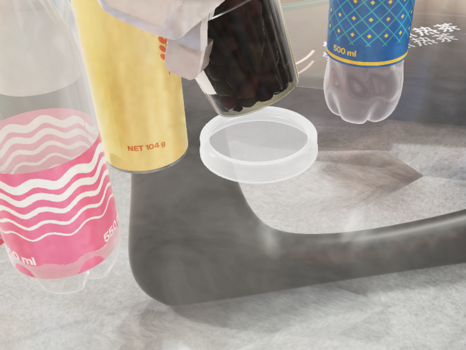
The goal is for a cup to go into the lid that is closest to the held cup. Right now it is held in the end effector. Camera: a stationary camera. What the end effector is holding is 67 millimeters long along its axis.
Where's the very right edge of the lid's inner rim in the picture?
[309, 131]
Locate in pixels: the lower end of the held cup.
[257, 95]
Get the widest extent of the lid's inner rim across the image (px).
101
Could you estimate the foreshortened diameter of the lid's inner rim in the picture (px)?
53
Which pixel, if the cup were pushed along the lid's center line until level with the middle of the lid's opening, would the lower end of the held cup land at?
[258, 130]
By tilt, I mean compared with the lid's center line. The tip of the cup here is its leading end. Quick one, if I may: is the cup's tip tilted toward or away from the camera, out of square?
Toward
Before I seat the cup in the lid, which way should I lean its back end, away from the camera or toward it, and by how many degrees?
Toward the camera, by 8 degrees.
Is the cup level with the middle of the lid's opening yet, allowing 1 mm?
No
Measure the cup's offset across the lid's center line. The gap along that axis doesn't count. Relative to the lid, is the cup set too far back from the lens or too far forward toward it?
Too far back from the lens, 3 mm.
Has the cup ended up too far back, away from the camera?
Yes
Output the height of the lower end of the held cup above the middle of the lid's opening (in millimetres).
23
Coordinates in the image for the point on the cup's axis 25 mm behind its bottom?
[240, 55]
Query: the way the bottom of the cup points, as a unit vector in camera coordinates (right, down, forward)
[0.39, 0.82, 0.42]
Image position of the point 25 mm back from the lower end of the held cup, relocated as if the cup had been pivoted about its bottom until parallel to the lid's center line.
[256, 53]
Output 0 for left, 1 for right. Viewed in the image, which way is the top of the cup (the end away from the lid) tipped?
0
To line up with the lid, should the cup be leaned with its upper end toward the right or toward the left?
Its upper end should be leaned toward the right.
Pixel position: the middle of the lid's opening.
[258, 133]
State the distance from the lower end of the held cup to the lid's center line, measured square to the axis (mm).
3
